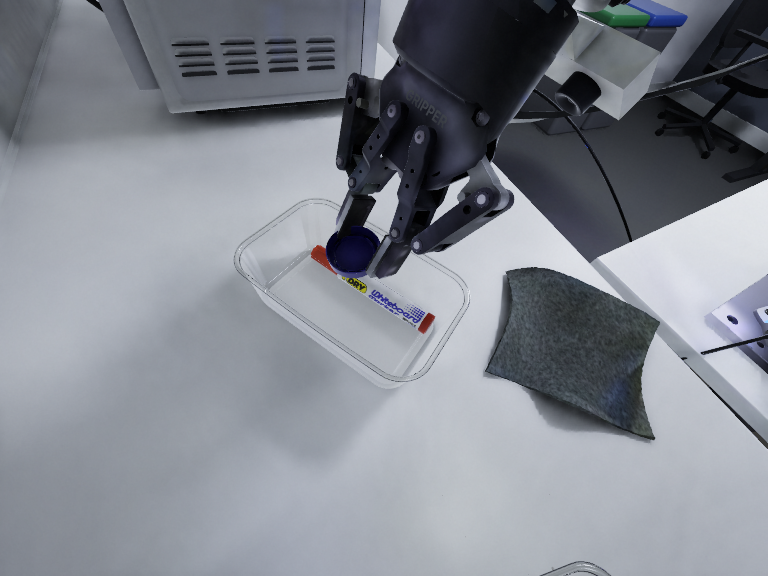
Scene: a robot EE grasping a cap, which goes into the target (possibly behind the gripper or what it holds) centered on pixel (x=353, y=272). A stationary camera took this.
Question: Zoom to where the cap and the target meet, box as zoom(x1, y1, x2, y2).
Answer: zoom(190, 120, 560, 490)
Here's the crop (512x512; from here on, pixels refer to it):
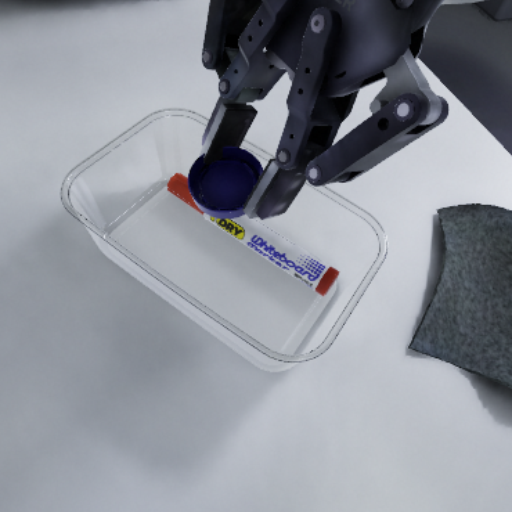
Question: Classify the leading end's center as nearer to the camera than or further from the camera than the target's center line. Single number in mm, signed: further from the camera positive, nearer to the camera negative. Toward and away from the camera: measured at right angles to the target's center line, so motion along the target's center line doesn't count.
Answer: 6.7
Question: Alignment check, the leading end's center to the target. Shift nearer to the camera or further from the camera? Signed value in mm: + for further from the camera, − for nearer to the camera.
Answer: -6.7
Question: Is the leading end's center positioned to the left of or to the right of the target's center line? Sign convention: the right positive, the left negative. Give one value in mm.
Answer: 0.2
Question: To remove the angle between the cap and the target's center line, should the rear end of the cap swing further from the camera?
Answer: yes
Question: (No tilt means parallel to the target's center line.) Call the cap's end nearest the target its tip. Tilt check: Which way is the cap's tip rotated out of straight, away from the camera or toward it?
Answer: The tip is rotated 10° away from the camera.
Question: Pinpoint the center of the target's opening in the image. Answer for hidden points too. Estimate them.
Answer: [225, 211]
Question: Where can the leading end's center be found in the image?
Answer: [227, 186]
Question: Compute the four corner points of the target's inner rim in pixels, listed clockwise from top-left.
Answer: [45, 190], [173, 100], [397, 230], [303, 375]
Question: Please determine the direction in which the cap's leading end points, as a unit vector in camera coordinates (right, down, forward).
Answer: [0.02, 0.42, 0.91]
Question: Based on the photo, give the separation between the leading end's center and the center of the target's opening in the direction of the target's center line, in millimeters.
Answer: 13.5
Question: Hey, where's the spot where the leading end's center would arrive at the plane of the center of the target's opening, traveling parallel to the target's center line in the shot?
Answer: [226, 202]
